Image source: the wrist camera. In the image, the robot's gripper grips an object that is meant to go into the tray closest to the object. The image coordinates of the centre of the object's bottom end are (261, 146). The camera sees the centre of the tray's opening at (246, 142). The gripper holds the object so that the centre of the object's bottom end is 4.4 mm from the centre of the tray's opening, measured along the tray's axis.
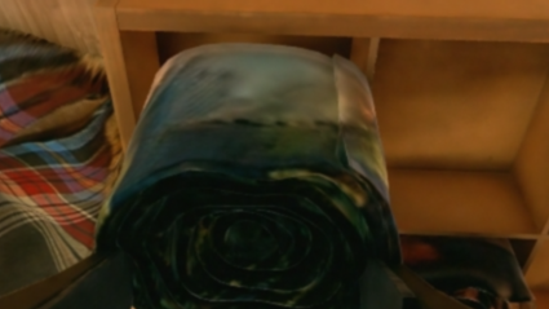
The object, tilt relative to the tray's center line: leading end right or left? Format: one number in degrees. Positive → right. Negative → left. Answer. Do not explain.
0
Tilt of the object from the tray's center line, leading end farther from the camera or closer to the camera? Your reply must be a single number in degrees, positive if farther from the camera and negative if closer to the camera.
-4
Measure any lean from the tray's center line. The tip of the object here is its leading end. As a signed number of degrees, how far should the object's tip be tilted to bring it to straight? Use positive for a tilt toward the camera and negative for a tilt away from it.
-4°
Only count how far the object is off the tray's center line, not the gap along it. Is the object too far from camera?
No
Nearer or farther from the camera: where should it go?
farther
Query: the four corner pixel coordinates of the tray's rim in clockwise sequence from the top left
(118, 28), (372, 36), (342, 227), (153, 220)
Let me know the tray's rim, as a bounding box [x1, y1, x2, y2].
[118, 28, 372, 227]
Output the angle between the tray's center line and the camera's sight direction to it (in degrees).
33
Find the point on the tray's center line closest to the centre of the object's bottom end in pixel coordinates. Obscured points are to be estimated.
(245, 148)
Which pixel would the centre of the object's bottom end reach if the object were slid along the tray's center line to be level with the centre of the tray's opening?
(262, 140)
